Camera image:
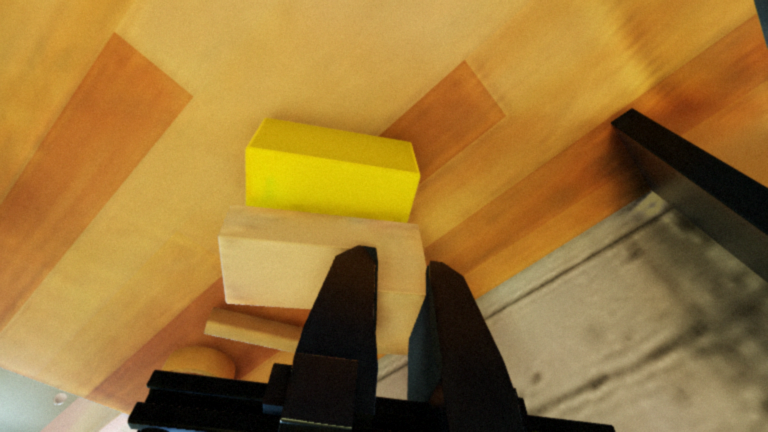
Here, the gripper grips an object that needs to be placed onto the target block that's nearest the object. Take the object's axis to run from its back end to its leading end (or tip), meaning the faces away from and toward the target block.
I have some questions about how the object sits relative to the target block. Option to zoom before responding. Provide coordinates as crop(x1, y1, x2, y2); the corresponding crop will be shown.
crop(180, 0, 520, 340)
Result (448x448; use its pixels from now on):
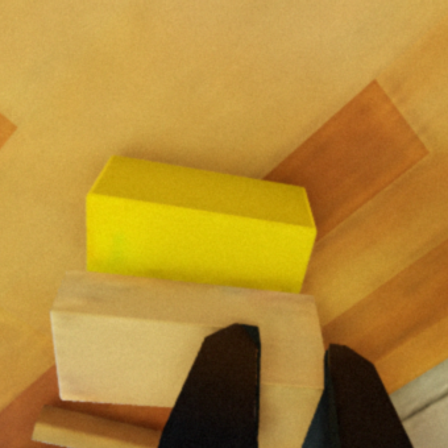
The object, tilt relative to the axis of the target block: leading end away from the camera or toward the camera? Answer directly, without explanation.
toward
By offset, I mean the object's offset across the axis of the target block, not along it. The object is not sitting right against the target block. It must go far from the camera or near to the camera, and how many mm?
Near to the camera, by 8 mm.
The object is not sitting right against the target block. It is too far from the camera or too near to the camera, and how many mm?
Too far from the camera, by 8 mm.
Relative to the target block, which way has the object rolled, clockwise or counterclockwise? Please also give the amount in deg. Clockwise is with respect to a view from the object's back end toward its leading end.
counterclockwise, 1°
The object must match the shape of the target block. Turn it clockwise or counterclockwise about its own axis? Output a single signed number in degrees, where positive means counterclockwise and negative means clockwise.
-1
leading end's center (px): (190, 326)
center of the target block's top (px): (199, 260)
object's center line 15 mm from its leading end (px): (186, 371)
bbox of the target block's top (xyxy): [84, 192, 319, 316]
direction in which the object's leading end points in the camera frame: [-0.05, -0.63, 0.78]
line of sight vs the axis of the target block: 31°
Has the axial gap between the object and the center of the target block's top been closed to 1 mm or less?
no
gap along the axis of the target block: 18 mm
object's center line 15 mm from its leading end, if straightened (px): (185, 367)
